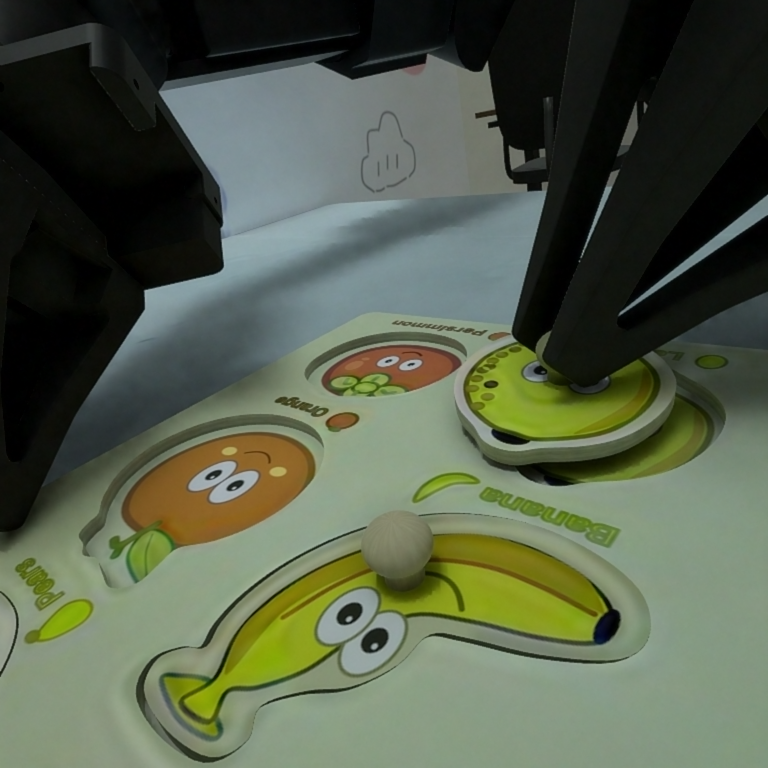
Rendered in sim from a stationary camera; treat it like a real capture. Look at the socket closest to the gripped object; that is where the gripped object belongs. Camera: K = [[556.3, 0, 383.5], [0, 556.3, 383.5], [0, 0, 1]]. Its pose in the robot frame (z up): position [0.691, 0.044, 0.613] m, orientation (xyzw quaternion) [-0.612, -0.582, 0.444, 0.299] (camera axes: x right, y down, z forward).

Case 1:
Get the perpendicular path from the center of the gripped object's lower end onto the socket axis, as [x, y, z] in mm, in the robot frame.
[5.8, 7.5, 0.0]
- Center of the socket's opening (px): [598, 412]
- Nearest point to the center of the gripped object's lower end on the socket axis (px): [597, 398]
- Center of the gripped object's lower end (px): [558, 391]
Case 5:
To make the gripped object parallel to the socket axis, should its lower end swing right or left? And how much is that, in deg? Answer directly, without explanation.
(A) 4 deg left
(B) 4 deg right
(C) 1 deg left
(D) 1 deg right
B
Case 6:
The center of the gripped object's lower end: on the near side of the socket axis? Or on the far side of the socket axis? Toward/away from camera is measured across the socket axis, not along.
Far side
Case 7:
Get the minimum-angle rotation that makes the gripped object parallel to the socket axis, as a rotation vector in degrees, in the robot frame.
[3, -6, 0]
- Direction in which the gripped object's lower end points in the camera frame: [0.15, 0.84, 0.52]
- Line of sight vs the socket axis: 59 deg
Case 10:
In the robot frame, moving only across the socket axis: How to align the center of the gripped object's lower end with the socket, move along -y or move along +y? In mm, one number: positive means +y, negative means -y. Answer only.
7.5
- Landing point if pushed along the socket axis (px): [559, 404]
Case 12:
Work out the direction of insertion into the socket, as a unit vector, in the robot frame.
[0.00, 0.00, -1.00]
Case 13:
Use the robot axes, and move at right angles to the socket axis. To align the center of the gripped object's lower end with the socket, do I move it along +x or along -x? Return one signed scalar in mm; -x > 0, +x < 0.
-5.8
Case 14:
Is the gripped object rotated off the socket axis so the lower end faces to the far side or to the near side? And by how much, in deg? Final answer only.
Far side, 5 deg
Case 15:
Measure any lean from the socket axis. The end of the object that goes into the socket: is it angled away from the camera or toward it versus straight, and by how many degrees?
Away from the camera, 5°
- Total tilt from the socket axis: 7 deg
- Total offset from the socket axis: 9.5 mm
